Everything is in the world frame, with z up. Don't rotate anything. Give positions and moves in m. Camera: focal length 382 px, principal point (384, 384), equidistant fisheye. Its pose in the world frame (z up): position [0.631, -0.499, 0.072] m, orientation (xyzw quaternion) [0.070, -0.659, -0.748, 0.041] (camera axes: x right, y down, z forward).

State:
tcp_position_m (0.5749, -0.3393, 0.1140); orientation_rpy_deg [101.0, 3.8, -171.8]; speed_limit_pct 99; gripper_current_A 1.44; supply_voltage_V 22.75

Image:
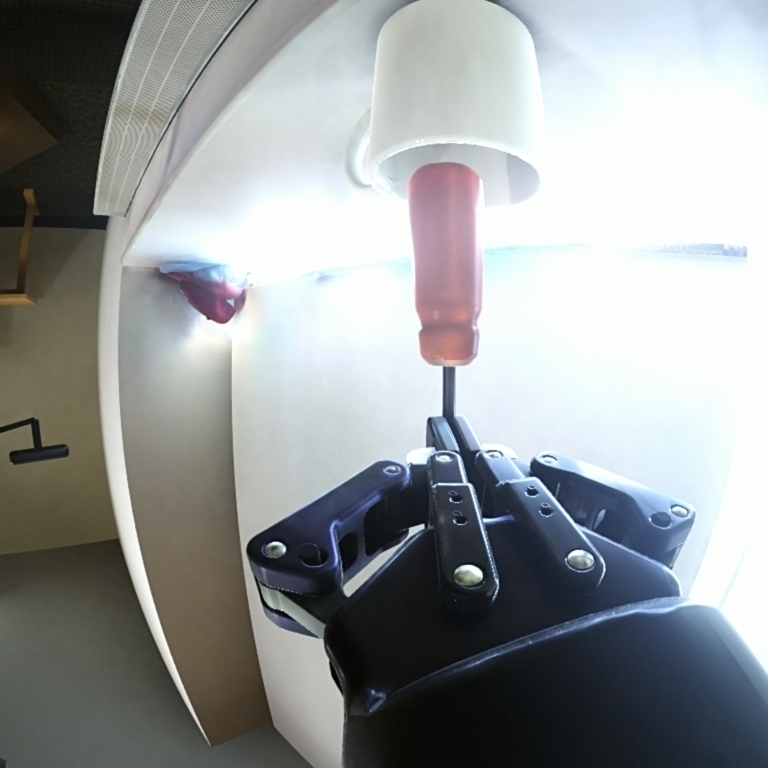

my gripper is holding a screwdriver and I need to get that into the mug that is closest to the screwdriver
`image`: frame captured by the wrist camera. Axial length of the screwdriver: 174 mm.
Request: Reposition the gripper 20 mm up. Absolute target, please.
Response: (0.5749, -0.3393, 0.1340)
